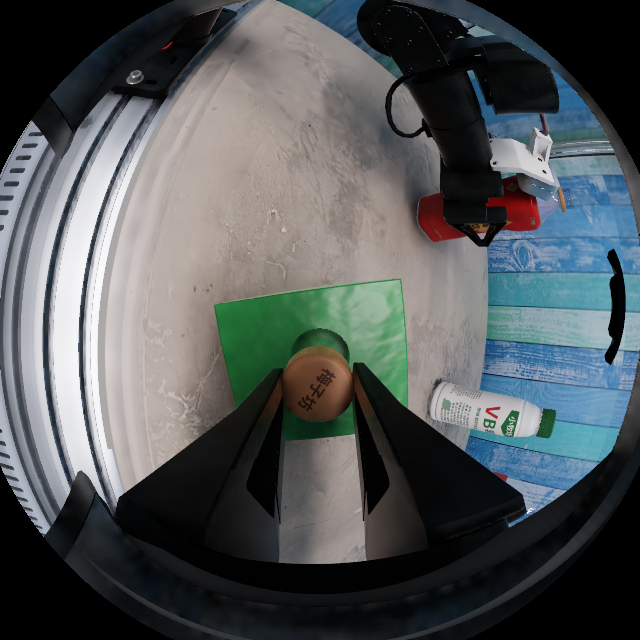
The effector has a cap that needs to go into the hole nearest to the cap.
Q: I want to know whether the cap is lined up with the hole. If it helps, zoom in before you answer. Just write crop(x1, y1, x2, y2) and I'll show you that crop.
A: crop(260, 300, 380, 420)
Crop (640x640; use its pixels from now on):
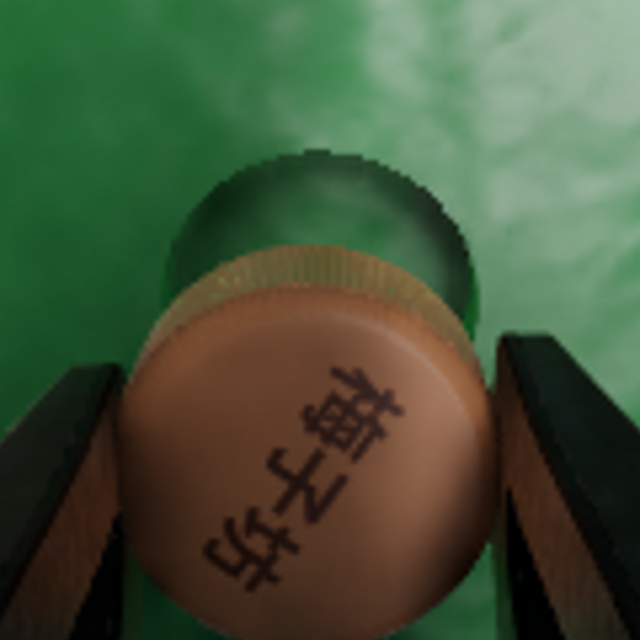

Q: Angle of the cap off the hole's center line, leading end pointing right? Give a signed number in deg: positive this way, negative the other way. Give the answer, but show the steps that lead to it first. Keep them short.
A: Leading end at (308, 418)
10 mm back along its center line: (306, 460)
If it were straight, that would be at (306, 467)
The difference has a component of 0.4 px right
At about 13.09 px/mm, that's 0.4 / 13.09 = 0.0 mm
Its rear end leans asin(0.0 / 10) = 0° that way
Answer: 0

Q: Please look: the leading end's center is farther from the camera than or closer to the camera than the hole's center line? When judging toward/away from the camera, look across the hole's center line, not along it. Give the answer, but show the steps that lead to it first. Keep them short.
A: Leading end at (308, 418), hole at (319, 308)
Gap along the axis ≈ 23.8 mm
Pushed straight in, it lands at (314, 329)
Its miss has a component of 21.1 px farther from the camera
Scale that way ≈ 9.36 px/mm
Offset = 21.1 / 9.36 = 2.3 mm
Answer: farther

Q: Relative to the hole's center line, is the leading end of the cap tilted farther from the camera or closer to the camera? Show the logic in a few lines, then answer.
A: Leading end at (308, 418)
10 mm back along its center line: (306, 460)
If it were straight, that would be at (306, 467)
The difference has a component of 7.4 px closer to the camera
At about 11.76 px/mm, that's 7.4 / 11.76 = 0.6 mm
Its rear end leans asin(0.6 / 10) = 3° that way, so its leading end points farther from the camera
Answer: farther
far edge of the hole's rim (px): (311, 454)
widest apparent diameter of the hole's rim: 318 px
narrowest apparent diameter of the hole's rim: 301 px
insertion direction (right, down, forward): [0.01, -0.15, 0.99]
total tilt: 4 degrees
